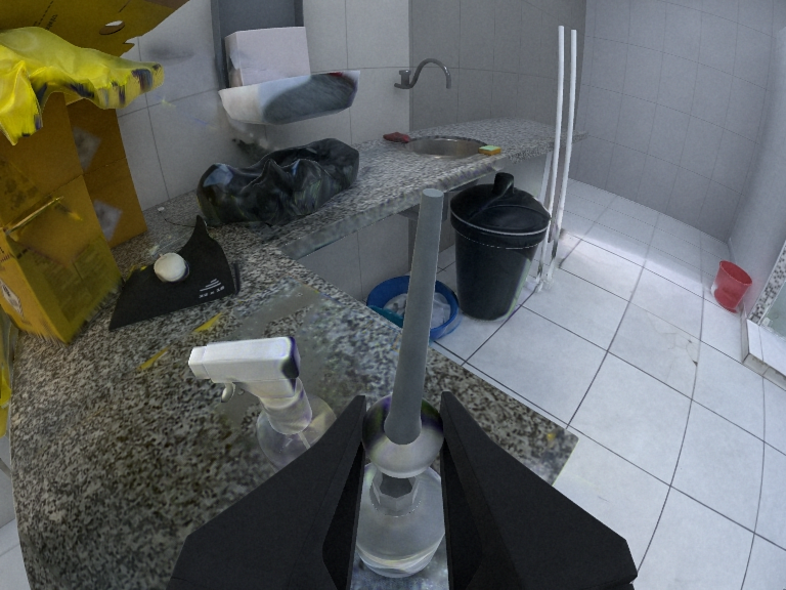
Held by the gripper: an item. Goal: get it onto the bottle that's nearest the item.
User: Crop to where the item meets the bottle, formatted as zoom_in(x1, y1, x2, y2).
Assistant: zoom_in(210, 190, 550, 530)
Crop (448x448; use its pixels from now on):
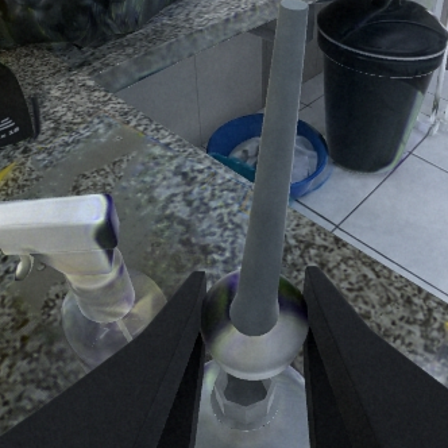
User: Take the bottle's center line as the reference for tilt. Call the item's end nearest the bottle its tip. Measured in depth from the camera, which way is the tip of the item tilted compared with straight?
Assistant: Away from the camera
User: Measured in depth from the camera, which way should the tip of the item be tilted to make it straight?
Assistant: Toward the camera
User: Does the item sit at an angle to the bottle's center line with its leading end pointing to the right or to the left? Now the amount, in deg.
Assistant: 0 degrees
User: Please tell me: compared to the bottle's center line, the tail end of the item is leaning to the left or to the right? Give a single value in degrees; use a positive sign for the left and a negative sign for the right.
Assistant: 0
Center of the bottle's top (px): (245, 382)
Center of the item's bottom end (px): (253, 333)
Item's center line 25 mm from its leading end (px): (254, 311)
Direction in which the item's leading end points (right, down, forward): [0.02, 0.58, 0.82]
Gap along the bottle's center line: 35 mm
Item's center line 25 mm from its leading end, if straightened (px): (254, 280)
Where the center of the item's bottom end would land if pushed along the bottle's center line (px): (252, 383)
